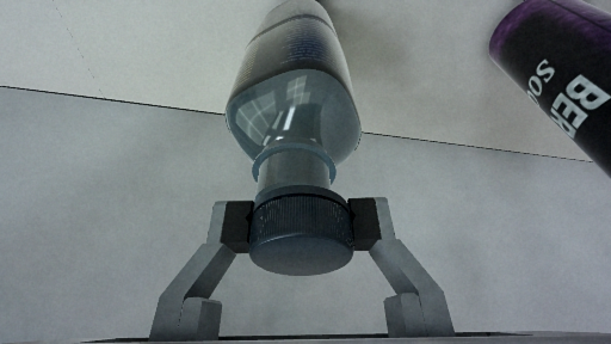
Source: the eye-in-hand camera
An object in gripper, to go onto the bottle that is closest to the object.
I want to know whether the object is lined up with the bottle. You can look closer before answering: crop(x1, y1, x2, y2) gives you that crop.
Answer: crop(210, 110, 380, 280)
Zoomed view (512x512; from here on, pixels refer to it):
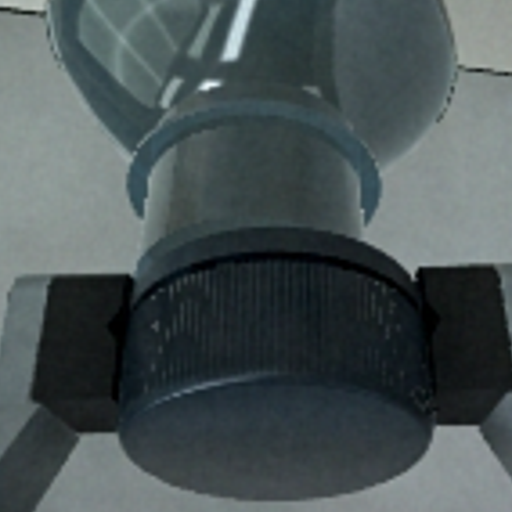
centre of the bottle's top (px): (251, 287)
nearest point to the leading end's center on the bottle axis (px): (250, 315)
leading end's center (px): (276, 314)
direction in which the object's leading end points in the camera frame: [-0.01, -0.76, 0.65]
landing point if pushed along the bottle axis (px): (276, 286)

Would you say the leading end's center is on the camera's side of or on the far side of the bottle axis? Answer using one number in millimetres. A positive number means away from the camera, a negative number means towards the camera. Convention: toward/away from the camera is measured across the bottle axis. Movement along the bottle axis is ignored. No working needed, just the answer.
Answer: -0.4
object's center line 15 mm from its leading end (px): (275, 419)

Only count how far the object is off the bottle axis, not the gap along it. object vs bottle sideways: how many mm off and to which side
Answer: 3.5 mm, right

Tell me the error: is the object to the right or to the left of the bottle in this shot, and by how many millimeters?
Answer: To the right, 3.5 millimeters
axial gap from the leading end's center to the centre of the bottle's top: 4.4 mm
